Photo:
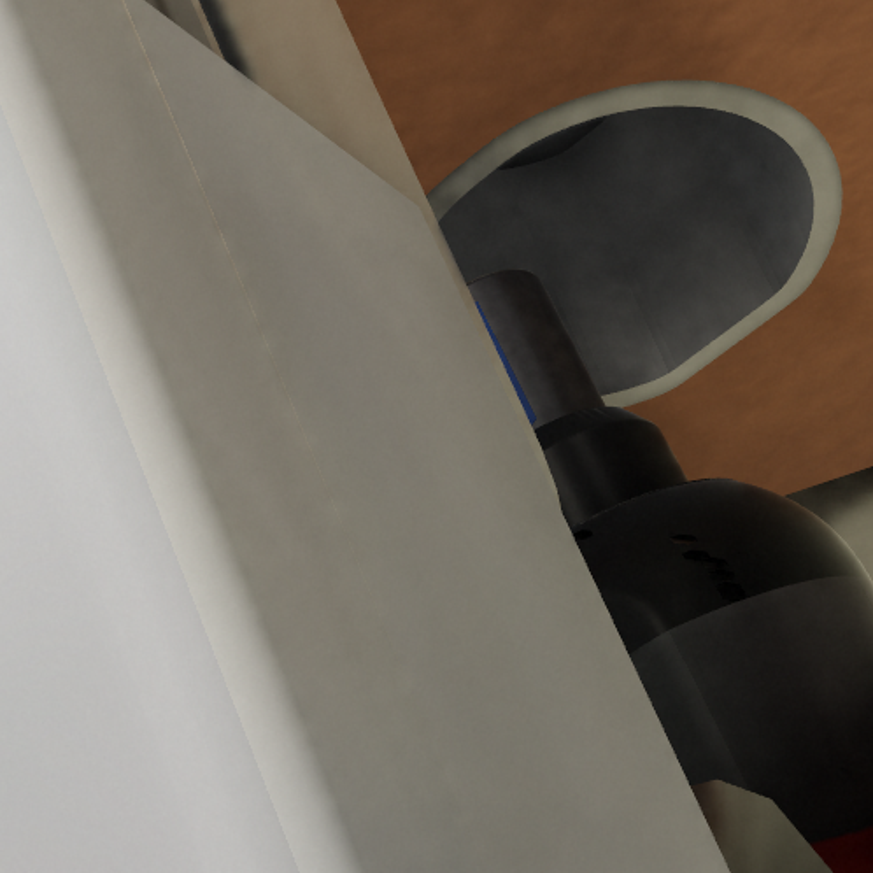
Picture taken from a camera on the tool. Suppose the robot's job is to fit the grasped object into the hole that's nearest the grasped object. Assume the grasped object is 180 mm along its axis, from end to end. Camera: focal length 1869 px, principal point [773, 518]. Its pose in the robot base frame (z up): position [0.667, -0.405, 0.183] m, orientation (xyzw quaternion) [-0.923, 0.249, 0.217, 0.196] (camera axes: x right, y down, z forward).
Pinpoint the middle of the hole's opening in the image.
[617, 265]
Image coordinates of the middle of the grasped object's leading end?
[482, 303]
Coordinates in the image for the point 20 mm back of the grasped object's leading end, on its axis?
[586, 510]
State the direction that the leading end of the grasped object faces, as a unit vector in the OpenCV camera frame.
[-0.45, -0.85, 0.26]
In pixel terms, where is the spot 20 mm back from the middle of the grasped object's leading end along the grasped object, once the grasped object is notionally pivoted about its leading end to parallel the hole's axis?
[560, 496]
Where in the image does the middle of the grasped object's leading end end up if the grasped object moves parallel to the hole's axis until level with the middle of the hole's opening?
[473, 280]
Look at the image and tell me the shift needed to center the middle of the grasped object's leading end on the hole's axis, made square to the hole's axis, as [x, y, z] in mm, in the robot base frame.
[8.4, 0.0, -10.0]
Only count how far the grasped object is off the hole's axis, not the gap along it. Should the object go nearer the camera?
No
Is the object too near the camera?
Yes
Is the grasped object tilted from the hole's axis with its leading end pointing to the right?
No
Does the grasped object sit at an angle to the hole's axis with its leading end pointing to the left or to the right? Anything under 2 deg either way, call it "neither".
Left
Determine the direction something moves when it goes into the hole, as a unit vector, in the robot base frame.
[0.00, 1.00, 0.00]
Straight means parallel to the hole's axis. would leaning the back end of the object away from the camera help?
no
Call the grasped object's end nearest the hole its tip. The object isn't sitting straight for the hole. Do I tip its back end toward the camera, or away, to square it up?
Toward
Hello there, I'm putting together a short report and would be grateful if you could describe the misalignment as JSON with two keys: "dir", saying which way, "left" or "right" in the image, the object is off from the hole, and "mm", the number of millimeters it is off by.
{"dir": "left", "mm": 11.7}
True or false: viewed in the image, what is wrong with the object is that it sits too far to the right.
False
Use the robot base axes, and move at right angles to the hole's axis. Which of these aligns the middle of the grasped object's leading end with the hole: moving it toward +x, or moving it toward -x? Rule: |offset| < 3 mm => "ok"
+x
